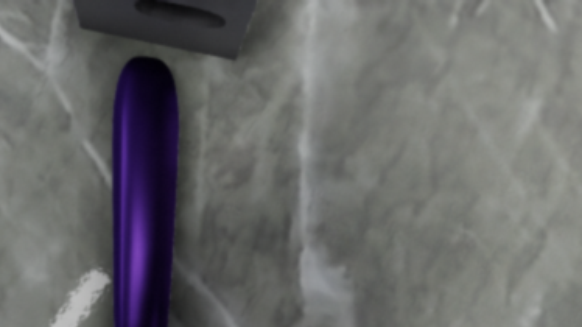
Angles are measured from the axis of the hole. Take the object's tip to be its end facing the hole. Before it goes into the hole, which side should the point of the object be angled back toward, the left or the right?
It should be angled back toward the right.

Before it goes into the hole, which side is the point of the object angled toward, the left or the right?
It's angled toward the left.

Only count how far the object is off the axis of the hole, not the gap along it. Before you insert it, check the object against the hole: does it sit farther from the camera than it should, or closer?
Farther

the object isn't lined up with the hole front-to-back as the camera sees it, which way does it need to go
forward, toward the camera

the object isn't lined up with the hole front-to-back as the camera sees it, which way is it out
back, away from the camera

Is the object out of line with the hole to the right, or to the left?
left
